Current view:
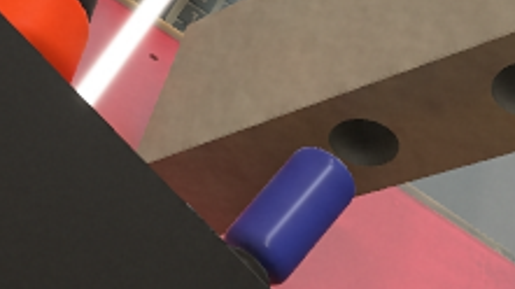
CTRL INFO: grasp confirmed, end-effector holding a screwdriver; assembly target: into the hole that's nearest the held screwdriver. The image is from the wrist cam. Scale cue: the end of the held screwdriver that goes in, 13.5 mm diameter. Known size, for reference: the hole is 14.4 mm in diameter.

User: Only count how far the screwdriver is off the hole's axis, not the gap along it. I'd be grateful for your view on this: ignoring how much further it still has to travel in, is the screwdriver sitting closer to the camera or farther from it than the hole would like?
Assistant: closer
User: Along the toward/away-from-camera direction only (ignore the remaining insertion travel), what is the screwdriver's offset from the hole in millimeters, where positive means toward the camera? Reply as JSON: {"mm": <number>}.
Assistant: {"mm": 9.8}
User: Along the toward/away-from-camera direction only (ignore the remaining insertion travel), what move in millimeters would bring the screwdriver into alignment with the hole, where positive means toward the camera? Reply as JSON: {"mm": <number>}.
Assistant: {"mm": -9.8}
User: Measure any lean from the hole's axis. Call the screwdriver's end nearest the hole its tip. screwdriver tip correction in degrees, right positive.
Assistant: -24
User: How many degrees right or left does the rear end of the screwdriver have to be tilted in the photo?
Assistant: 24° right.
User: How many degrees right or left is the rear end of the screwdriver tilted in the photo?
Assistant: 24° left.
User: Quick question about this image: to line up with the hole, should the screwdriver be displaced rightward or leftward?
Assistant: It should be displaced rightward.
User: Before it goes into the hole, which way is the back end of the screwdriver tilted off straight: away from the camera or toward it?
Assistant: The back end is tilted 5° away from the camera.
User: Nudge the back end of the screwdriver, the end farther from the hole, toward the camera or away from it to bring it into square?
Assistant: Toward the camera
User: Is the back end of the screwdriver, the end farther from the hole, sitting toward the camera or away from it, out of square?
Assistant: Away from it
